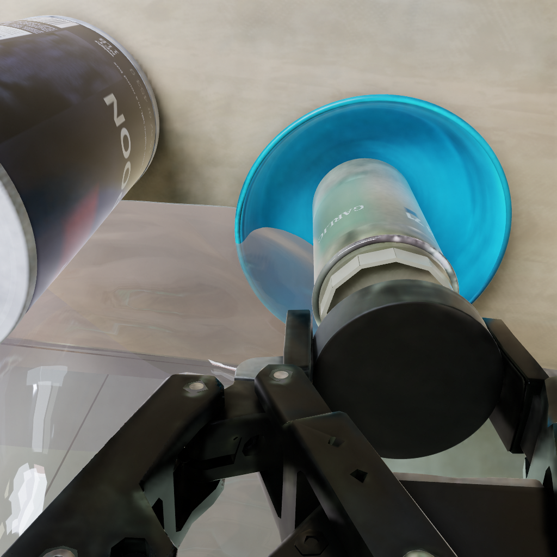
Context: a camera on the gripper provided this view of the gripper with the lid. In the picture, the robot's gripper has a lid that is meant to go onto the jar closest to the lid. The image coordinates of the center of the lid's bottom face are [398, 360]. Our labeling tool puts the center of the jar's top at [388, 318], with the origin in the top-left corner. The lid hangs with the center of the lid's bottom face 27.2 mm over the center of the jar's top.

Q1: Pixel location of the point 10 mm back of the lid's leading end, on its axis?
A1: [405, 380]

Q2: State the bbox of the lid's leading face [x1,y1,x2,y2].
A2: [309, 278, 489, 431]

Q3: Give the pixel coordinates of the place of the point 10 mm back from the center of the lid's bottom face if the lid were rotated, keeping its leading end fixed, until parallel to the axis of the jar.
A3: [404, 383]

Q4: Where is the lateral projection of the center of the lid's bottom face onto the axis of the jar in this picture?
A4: [401, 370]

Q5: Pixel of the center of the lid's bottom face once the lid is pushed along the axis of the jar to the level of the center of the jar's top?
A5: [386, 308]

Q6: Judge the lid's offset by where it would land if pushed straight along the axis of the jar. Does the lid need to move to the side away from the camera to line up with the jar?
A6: Yes

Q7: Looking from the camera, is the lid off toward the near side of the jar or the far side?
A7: Near side

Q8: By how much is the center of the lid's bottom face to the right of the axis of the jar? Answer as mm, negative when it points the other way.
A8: -0.1

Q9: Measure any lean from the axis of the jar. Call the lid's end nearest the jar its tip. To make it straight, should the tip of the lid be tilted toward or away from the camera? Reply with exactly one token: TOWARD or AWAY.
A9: TOWARD
